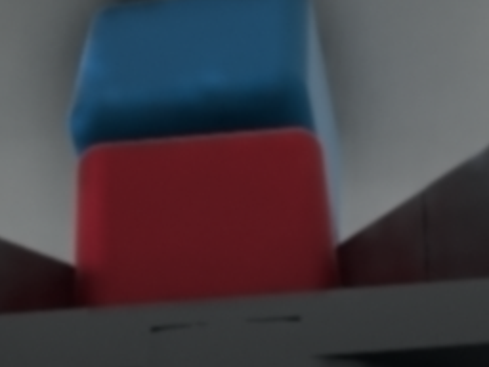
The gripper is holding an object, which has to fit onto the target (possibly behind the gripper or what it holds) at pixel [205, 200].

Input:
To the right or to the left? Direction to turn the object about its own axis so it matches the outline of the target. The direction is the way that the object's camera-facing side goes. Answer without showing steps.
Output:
left
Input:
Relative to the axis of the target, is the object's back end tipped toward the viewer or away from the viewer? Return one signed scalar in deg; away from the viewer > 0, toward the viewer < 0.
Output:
10
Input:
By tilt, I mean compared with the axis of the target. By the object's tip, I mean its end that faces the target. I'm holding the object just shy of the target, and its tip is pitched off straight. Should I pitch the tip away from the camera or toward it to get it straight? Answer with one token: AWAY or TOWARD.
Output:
AWAY
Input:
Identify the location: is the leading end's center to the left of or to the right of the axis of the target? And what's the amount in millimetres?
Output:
right, 0.4 mm
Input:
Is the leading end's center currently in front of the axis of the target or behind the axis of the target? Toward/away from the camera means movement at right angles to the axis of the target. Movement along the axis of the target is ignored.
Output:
in front
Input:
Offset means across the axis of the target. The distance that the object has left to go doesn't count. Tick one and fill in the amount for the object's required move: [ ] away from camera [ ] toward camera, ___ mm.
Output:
Away from camera, 1.8 mm
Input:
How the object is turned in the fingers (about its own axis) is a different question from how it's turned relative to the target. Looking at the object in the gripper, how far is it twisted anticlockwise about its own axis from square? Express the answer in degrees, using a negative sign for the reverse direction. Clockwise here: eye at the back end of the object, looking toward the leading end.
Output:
1
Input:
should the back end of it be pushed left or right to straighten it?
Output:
left
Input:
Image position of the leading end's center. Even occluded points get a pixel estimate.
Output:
(207, 216)
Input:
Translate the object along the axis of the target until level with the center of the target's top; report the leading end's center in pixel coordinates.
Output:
(210, 187)
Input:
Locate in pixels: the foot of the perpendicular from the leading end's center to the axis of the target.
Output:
(201, 229)
